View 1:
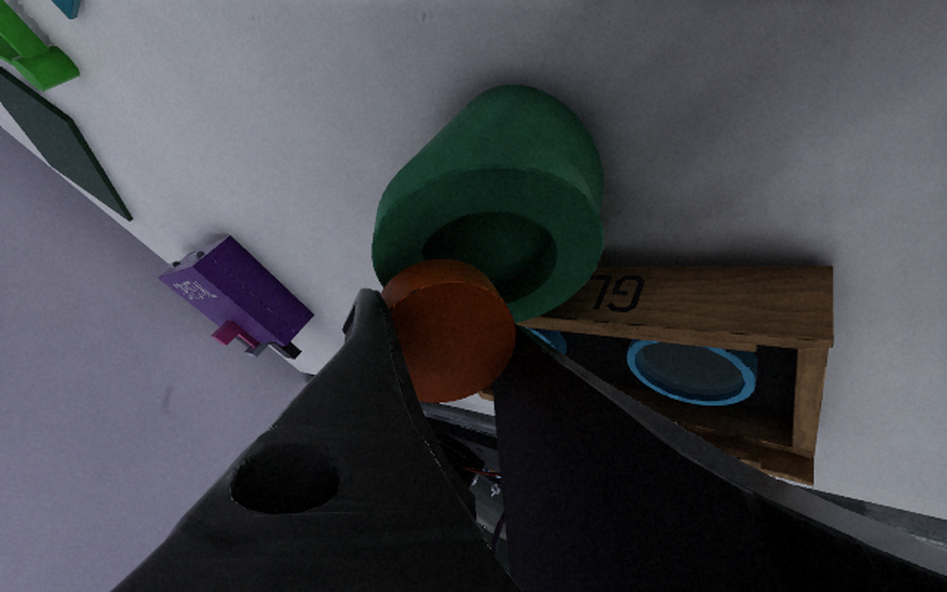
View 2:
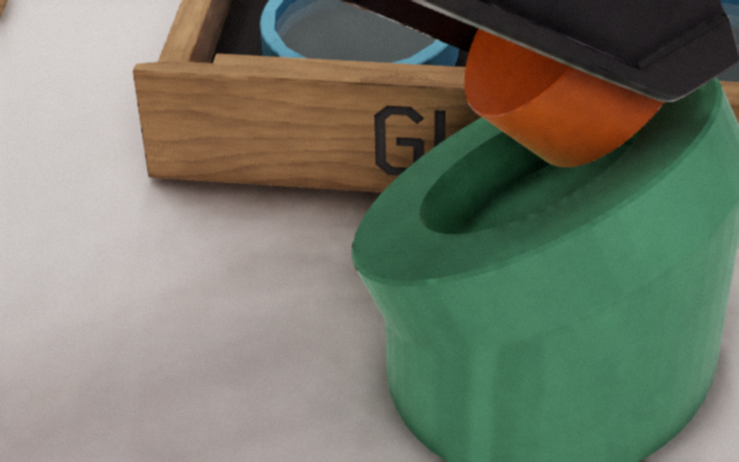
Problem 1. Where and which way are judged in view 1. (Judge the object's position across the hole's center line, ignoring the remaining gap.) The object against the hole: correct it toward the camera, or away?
toward the camera

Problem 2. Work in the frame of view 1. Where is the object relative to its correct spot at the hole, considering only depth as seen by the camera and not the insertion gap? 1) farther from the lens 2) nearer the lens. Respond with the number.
1

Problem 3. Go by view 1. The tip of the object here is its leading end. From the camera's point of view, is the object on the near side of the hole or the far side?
The far side.

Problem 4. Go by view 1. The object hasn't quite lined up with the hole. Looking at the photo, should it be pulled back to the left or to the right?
It should be pulled back to the right.

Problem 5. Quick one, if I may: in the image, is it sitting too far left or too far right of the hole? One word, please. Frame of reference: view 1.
left

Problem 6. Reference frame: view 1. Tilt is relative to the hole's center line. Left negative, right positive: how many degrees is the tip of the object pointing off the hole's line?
-11°

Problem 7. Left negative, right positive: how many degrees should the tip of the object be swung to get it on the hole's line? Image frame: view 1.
11°

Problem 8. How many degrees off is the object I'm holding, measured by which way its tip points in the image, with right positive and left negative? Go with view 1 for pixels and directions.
-11°

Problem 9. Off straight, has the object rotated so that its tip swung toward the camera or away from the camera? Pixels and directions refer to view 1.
Away from the camera

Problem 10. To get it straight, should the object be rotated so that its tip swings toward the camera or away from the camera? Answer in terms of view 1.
Toward the camera
